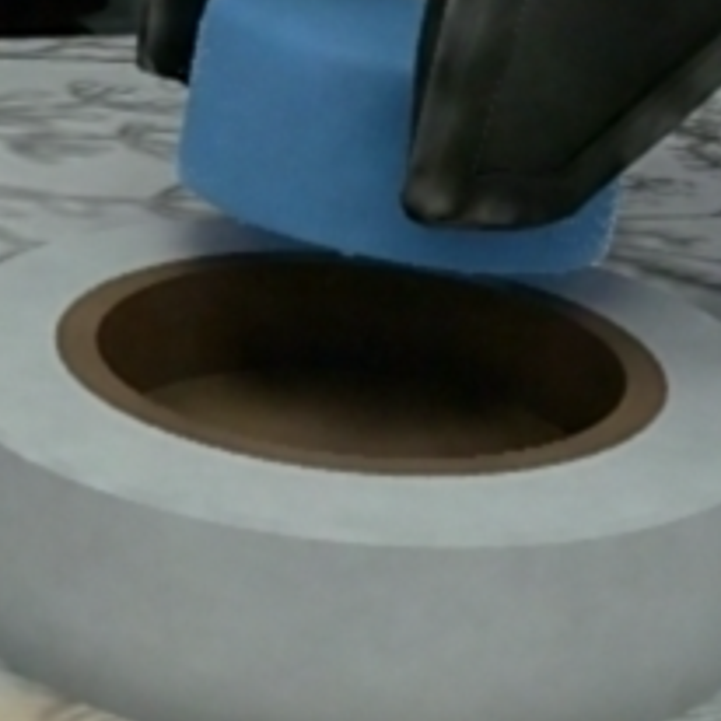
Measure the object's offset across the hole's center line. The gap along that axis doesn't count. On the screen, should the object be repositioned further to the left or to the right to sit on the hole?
It should be repositioned further to the left.
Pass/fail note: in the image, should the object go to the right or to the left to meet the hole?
To the left
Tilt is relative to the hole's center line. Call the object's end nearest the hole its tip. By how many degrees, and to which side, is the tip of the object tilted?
5° to the left
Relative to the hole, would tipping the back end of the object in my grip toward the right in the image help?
No
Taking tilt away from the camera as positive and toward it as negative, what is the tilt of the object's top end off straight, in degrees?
+4°
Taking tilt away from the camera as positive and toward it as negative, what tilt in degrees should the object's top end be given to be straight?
-4°
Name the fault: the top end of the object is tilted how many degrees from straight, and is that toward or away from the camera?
4 degrees away from the camera
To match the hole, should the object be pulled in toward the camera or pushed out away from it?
Pulled in
